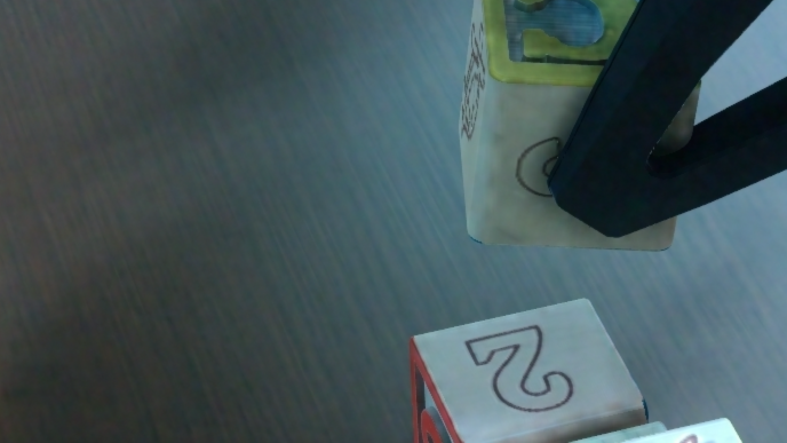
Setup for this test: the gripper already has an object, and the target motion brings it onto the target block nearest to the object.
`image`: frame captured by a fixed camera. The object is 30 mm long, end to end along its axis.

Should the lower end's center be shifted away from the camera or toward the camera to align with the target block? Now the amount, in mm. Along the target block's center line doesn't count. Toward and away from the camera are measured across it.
Away, 6 mm
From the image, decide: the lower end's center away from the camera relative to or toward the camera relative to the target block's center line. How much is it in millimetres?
Toward, 6 mm
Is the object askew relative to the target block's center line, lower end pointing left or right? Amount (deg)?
Left, 7 degrees
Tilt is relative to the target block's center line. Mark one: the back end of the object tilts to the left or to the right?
right
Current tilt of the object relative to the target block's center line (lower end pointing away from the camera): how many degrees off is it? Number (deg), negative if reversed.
+1
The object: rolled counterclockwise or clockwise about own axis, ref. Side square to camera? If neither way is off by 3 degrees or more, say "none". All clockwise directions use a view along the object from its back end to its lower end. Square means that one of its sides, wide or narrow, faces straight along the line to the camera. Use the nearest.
Counterclockwise
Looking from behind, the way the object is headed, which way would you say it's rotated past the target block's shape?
Clockwise.
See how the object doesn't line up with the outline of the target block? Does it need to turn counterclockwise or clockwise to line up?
counterclockwise
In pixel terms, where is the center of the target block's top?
(526, 367)
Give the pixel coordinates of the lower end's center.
(563, 184)
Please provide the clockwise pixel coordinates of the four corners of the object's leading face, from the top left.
(457, 118), (653, 127), (674, 254), (467, 245)
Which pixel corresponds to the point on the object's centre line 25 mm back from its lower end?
(583, 48)
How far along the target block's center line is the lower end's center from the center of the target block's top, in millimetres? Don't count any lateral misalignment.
40 mm
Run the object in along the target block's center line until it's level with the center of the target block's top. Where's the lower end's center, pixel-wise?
(566, 392)
